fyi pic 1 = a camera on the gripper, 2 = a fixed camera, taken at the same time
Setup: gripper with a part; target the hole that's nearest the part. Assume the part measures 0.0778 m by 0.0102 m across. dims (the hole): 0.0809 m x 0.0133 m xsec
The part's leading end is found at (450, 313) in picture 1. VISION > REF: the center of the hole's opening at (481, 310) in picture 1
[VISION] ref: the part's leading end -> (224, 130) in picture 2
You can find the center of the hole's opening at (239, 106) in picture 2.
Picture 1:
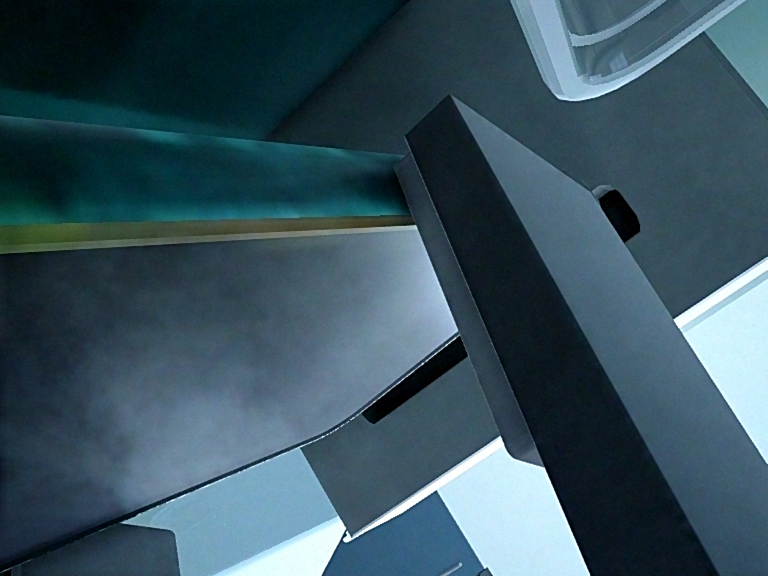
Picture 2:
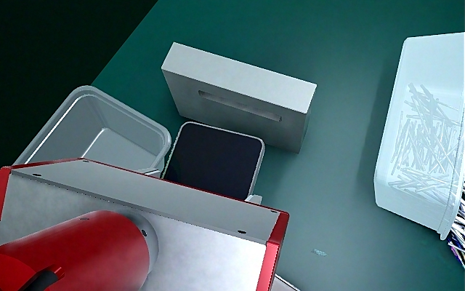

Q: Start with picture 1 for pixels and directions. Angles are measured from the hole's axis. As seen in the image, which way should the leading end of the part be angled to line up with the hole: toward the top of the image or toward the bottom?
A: bottom
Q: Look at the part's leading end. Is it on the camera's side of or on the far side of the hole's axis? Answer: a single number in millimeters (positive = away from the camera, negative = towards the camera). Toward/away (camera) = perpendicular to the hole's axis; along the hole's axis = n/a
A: -3.9
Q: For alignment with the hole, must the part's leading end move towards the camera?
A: no
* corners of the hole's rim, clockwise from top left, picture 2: (197, 89), (281, 116), (281, 122), (199, 96)
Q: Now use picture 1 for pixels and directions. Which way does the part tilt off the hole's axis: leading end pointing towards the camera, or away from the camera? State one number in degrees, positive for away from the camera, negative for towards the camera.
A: -3
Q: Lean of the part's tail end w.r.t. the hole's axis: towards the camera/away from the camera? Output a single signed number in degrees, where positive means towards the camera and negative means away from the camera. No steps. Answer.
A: -3
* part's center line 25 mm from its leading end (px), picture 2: (216, 155)
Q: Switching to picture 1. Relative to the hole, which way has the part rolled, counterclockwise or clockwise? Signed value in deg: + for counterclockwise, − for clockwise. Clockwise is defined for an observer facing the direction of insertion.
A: +1
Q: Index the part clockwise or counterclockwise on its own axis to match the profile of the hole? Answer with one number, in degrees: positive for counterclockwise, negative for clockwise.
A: -1
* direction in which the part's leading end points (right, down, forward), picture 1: [0.48, -0.08, 0.87]
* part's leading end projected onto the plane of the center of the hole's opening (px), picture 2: (236, 103)
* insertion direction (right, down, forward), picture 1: [0.45, 0.00, 0.89]
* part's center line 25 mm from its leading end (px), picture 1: (390, 328)
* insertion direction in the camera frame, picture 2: [0.36, -0.88, 0.32]
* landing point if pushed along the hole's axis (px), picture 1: (497, 310)
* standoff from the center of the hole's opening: 28.0 mm
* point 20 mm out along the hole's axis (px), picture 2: (231, 124)
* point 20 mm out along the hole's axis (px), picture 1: (448, 312)
